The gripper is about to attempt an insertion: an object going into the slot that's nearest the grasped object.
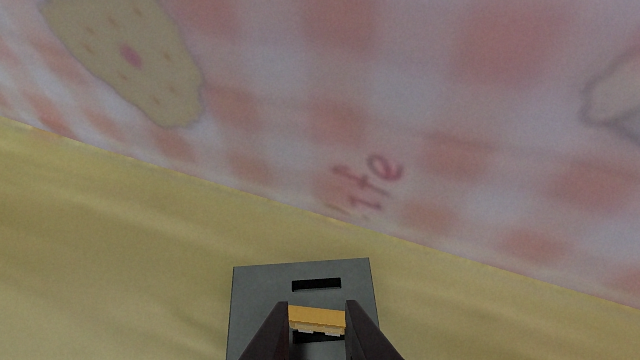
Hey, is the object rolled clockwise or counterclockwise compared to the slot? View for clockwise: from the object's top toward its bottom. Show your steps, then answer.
Across its bottom, its midline runs from (298, 330) to (339, 335)
Matched to the slot, that would run from (298, 334) to (339, 331)
So it's rolled about 10° clockwise
Final answer: clockwise

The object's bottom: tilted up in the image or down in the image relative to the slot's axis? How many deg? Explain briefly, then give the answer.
Bottom at (319, 333)
10 mm back along its center line: (318, 323)
If it were straight, that would be at (318, 325)
The difference has a component of 1.9 px up in the image
At about 3.35 px/mm, that's 1.9 / 3.35 = 0.6 mm
Its top leans asin(0.6 / 10) = 3° that way, so its bottom points down in the image
Final answer: down, 3°

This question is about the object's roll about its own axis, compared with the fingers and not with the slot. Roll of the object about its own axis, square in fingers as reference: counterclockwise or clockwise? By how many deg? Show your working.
Across its bottom, its midline runs from (298, 330) to (339, 335)
Square in the fingers, that would run from (298, 333) to (339, 332)
So it's rolled about 8° clockwise
Final answer: clockwise, 8°
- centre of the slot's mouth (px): (319, 335)
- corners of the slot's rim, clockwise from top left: (292, 330), (345, 326), (346, 339), (292, 343)
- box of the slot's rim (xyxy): [292, 326, 346, 343]
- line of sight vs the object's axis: 15°
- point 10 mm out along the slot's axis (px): (318, 328)
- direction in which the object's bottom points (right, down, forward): [0.03, 0.63, 0.78]

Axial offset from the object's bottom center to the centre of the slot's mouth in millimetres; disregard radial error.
Can't tell exactly from nearly end-on: probably 0 to 9 mm. A look from the side would settle it.
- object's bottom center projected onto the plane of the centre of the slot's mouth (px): (319, 337)
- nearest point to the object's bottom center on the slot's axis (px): (318, 330)
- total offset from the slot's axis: 0.7 mm
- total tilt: 3°
